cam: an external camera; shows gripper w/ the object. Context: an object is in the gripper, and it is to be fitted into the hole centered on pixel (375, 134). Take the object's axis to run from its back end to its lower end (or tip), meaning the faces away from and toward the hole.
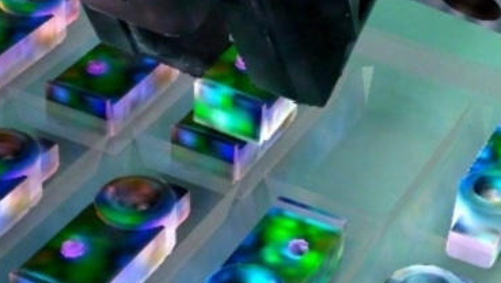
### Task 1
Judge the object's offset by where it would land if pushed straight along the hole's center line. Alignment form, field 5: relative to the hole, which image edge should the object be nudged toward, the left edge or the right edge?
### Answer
Right edge
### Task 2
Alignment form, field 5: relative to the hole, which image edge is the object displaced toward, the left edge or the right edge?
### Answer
Left edge
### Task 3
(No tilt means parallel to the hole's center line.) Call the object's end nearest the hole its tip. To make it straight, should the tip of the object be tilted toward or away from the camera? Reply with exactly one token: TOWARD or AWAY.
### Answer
TOWARD
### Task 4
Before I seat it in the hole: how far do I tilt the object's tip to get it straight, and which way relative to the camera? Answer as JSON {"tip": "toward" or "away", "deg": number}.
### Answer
{"tip": "toward", "deg": 6}
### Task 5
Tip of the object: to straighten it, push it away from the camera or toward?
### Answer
Toward
